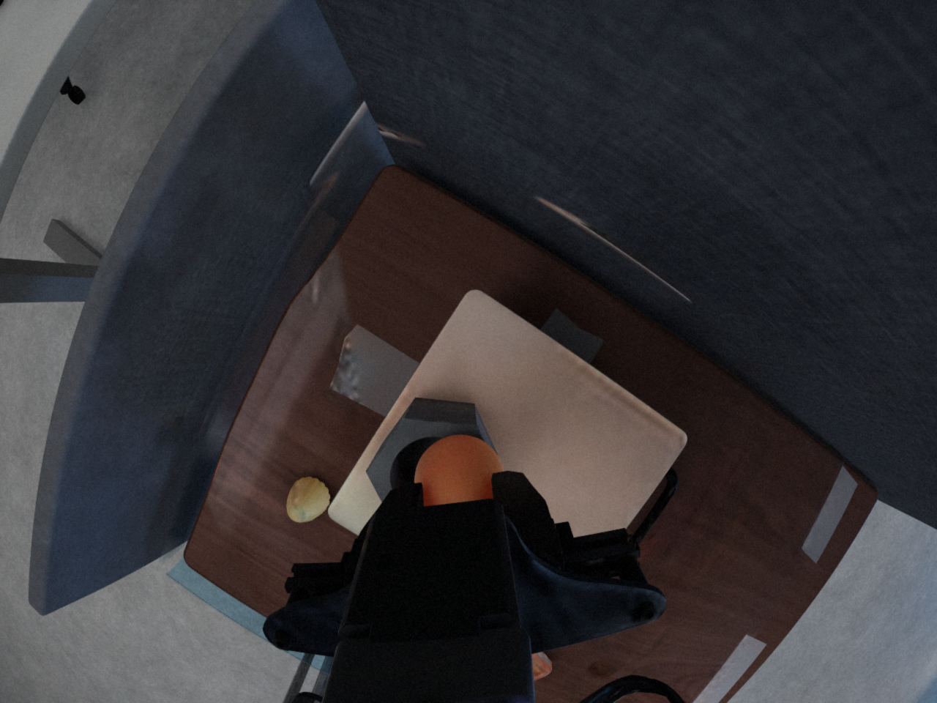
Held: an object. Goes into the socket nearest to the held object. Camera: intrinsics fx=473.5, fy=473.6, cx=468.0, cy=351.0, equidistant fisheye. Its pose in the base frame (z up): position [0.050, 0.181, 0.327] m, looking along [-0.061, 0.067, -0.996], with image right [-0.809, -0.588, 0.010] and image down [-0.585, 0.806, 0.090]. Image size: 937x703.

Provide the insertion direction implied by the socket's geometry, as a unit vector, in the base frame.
[0.00, 0.00, -1.00]
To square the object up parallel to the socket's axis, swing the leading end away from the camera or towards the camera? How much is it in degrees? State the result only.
0°
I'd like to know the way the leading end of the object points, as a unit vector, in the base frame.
[0.00, 0.00, -1.00]
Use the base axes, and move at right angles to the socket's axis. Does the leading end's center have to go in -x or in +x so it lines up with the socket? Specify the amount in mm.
+x, 7.4 mm
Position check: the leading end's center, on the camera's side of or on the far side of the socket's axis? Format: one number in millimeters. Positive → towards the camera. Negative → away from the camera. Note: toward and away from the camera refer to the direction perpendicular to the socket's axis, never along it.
3.1
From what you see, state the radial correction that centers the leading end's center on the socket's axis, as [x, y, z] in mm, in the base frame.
[7.4, 7.9, 0.0]
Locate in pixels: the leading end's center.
(460, 477)
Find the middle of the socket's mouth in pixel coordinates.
(435, 480)
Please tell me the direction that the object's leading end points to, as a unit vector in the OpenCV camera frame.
[-0.01, -0.09, 1.00]
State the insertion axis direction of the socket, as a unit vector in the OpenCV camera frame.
[-0.01, -0.09, 1.00]
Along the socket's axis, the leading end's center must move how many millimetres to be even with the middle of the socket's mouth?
1.5 mm
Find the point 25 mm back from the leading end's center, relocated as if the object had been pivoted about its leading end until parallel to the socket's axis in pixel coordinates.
(460, 500)
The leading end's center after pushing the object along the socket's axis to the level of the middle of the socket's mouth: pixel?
(460, 475)
